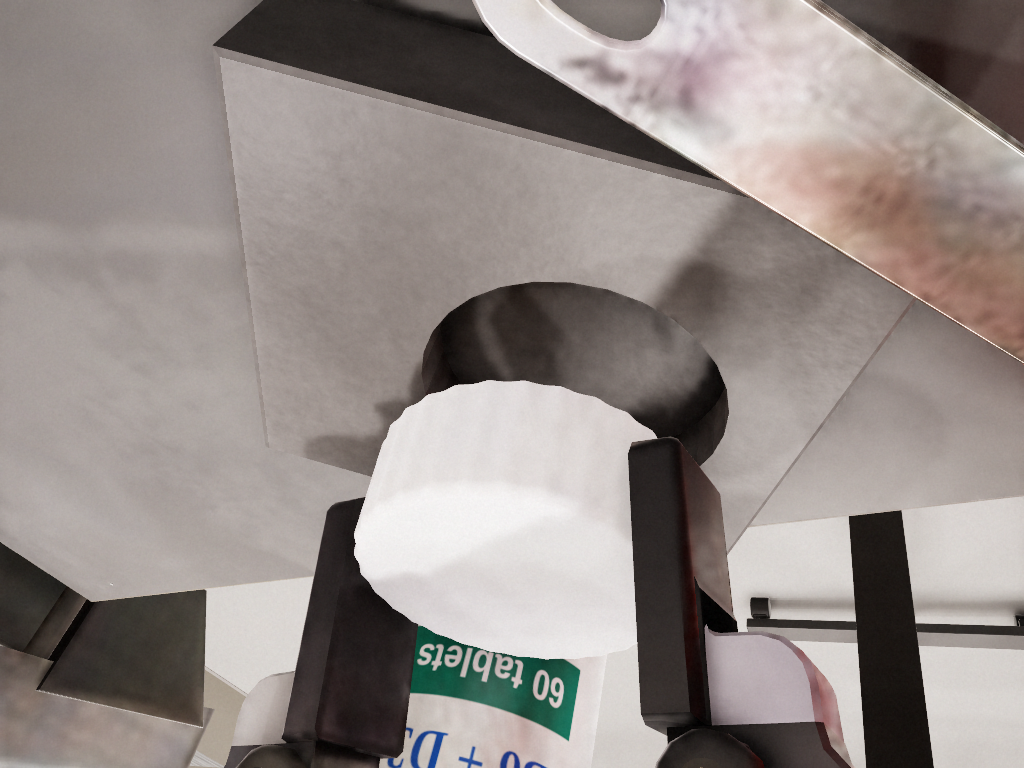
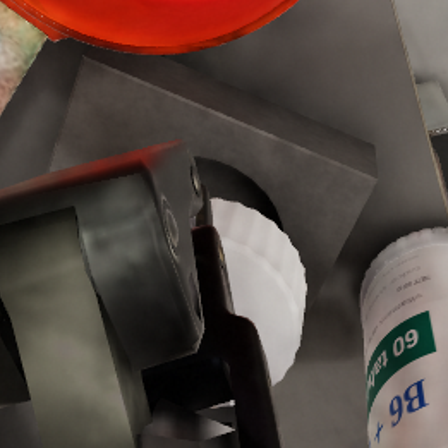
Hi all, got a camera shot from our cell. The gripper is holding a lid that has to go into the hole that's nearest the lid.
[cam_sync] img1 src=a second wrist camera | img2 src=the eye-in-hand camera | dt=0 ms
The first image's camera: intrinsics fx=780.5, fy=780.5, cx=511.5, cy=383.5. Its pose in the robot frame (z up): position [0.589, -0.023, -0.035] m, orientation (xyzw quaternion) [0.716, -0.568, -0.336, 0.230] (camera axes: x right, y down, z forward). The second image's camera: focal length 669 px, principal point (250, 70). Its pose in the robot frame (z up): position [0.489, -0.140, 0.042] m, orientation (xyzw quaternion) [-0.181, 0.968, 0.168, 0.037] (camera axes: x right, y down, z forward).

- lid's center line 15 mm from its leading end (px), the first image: (516, 562)
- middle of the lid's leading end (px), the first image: (530, 485)
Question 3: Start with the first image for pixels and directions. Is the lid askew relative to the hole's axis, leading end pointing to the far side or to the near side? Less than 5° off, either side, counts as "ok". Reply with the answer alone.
ok
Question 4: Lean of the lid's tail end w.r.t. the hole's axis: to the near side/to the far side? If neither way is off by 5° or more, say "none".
none
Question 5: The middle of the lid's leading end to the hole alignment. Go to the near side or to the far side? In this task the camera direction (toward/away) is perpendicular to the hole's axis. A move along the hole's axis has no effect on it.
near side
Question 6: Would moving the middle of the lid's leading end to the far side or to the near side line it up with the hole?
near side
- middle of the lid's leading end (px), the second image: (213, 282)
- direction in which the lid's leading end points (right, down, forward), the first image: [0.16, -0.72, 0.68]
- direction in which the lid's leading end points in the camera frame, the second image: [0.12, -0.26, 0.96]
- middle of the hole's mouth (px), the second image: (194, 238)
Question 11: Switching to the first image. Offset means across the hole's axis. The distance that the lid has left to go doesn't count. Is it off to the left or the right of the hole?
left
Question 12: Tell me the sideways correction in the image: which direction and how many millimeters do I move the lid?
Right, 3.2 mm
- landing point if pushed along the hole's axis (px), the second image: (220, 257)
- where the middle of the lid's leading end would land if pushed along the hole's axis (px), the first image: (543, 431)
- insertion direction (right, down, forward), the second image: [0.13, -0.31, 0.94]
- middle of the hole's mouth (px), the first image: (569, 403)
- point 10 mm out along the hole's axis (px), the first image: (558, 448)
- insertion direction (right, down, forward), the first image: [0.22, -0.71, 0.67]
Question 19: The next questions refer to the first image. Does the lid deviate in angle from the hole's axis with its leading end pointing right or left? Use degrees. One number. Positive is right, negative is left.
-3
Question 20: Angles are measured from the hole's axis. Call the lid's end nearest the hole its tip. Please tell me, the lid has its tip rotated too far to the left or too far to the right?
Too far to the left.
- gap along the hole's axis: 1.20 cm
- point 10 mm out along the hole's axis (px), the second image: (187, 257)
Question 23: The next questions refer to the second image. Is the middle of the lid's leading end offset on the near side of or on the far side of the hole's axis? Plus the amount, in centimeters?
far side, 0.34 cm
